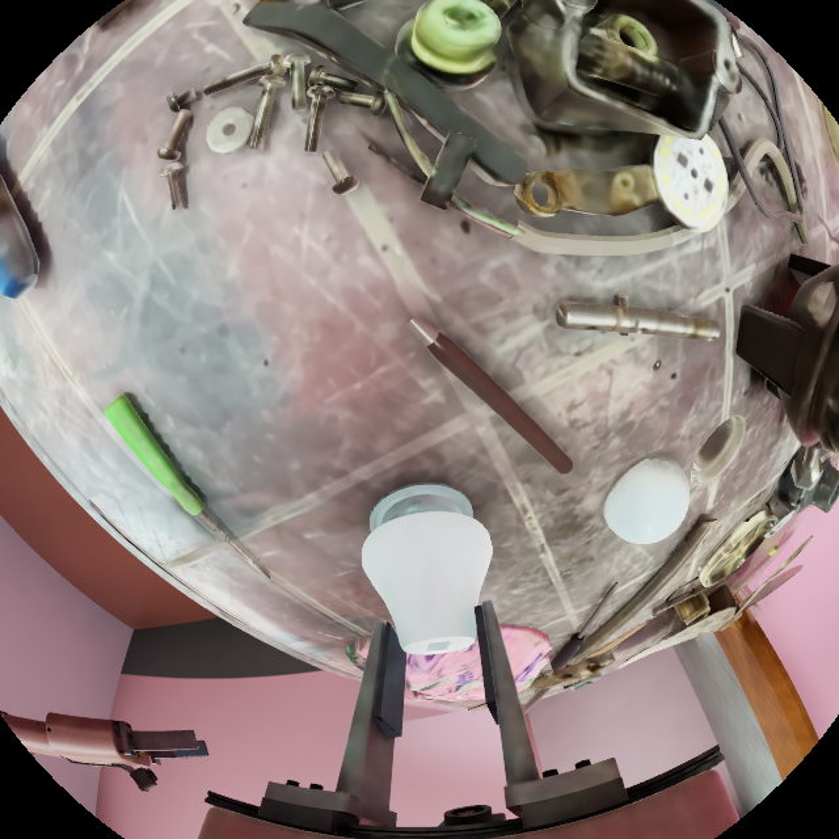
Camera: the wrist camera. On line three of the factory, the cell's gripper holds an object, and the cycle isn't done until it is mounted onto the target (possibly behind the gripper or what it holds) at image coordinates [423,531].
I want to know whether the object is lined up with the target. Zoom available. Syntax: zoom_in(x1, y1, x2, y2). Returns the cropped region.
zoom_in(300, 430, 530, 660)
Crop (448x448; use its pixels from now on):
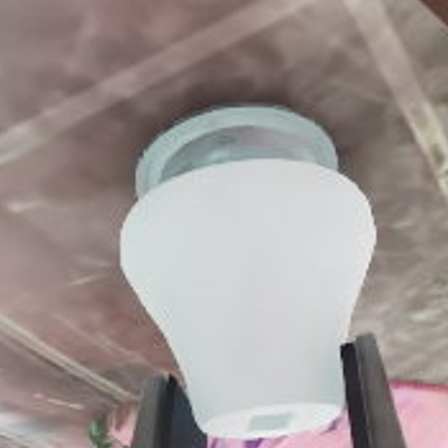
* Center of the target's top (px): (240, 197)
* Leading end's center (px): (246, 229)
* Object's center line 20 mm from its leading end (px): (256, 306)
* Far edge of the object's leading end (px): (255, 280)
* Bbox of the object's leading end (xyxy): [122, 157, 367, 282]
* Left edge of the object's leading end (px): (124, 243)
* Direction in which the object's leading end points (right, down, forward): [-0.10, -0.63, 0.77]
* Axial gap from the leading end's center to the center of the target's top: 10 mm
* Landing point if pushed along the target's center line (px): (240, 198)

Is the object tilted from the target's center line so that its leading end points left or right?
Right

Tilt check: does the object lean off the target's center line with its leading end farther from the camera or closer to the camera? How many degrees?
7 degrees closer

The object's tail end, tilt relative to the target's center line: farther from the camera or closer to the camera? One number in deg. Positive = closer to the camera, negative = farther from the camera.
-7

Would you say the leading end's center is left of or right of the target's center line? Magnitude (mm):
0 mm
